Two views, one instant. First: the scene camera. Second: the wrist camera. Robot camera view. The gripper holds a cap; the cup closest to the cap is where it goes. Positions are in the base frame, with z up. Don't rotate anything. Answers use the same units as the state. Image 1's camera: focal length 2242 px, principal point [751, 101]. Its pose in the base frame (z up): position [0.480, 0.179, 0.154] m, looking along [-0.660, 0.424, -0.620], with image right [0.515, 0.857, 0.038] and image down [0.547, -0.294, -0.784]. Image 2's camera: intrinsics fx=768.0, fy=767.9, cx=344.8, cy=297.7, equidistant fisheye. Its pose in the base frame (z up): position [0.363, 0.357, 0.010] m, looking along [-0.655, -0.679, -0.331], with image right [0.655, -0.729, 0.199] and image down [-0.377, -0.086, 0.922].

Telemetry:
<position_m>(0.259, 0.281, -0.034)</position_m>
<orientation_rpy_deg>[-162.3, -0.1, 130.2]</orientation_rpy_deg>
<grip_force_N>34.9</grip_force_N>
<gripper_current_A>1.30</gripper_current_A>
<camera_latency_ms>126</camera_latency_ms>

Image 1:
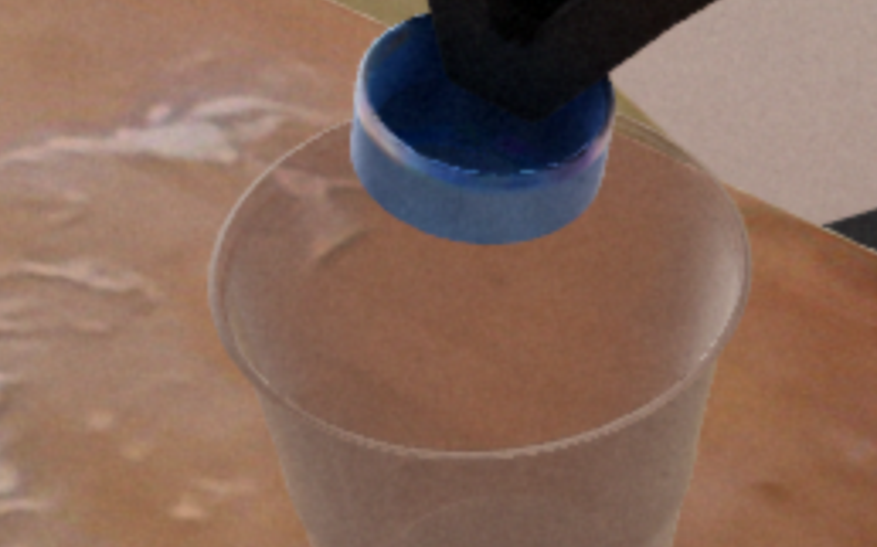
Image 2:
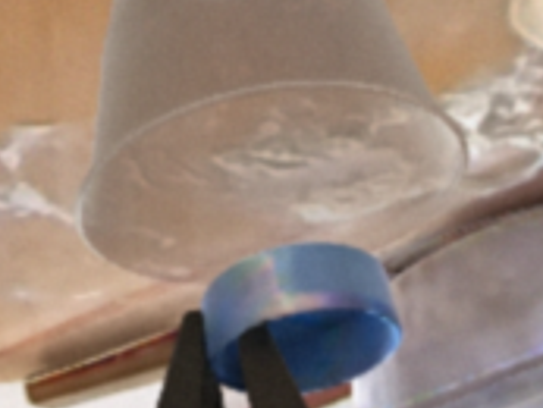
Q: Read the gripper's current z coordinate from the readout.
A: -0.034
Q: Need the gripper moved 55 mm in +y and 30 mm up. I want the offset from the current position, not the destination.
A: (0.000, 0.055, 0.030)
